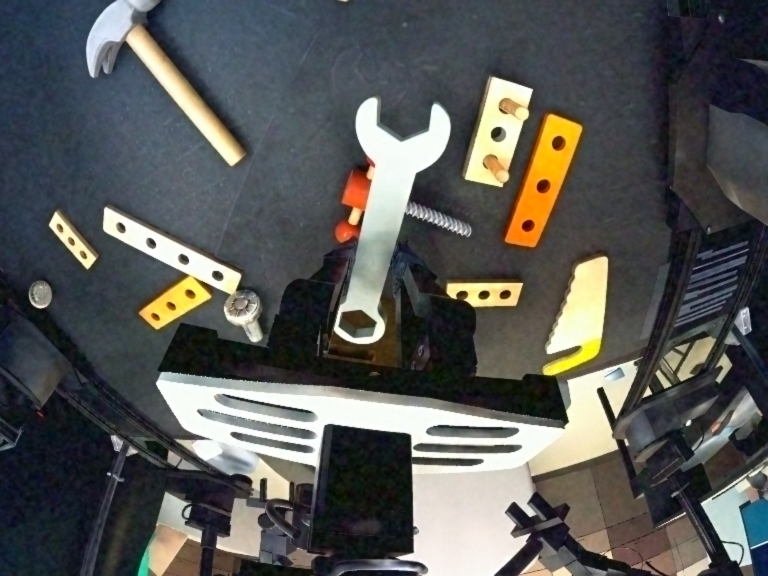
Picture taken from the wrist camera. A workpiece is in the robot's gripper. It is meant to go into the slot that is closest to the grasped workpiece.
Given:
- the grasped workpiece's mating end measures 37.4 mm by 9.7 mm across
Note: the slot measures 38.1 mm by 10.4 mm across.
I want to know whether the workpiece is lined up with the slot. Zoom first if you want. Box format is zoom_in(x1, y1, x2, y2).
zoom_in(210, 120, 500, 410)
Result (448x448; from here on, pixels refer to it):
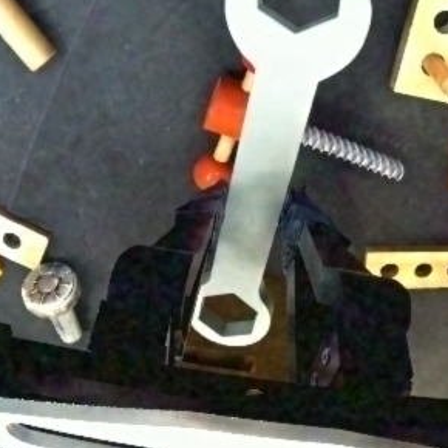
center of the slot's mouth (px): [217, 358]
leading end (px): [223, 336]
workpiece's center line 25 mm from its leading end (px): [231, 298]
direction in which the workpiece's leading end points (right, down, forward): [-0.21, 0.75, 0.62]
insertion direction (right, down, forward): [-0.23, 0.75, 0.62]
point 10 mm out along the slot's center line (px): [220, 345]
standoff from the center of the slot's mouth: 19.4 mm
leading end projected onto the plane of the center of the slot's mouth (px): [216, 362]
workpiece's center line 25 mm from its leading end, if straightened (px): [233, 298]
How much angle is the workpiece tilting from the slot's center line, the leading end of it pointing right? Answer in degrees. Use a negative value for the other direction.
1.3
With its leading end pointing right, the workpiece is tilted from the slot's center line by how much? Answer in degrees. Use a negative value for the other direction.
1.3
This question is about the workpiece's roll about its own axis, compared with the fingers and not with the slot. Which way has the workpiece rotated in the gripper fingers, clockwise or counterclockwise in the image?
Clockwise
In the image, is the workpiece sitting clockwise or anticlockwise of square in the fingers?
clockwise
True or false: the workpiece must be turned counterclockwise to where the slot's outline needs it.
True
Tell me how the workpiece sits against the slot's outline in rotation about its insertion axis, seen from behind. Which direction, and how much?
Clockwise, 9.5 degrees
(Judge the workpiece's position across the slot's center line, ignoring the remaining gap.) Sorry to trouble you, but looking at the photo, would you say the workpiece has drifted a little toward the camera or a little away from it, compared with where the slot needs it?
toward
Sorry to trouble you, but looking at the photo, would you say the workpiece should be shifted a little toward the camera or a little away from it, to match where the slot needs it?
away
